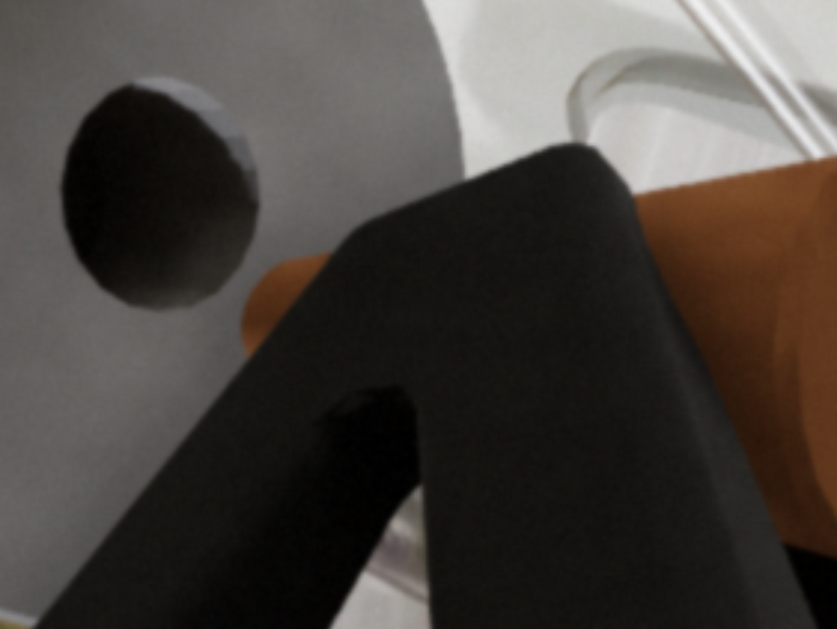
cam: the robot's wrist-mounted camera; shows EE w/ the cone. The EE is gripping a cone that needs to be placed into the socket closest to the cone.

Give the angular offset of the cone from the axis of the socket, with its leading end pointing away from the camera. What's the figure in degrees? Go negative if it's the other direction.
-1

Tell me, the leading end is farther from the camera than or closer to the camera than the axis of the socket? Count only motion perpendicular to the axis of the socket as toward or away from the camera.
farther

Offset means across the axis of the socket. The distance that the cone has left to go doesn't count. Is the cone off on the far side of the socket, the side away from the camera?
Yes

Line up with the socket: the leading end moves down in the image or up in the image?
up

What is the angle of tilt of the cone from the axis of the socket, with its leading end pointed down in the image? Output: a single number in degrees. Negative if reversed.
0

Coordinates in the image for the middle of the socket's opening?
(165, 195)

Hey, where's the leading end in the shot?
(283, 325)

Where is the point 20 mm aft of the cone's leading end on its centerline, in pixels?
(541, 338)

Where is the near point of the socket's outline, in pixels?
(60, 189)

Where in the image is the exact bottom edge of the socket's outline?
(162, 312)

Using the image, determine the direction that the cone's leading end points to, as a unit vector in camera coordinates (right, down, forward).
[-0.75, 0.01, 0.67]

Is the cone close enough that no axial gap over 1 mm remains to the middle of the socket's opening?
no

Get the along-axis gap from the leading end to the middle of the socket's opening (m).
0.009

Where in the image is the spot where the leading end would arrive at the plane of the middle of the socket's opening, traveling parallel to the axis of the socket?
(188, 319)

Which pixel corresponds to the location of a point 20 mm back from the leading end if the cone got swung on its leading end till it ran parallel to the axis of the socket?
(538, 342)
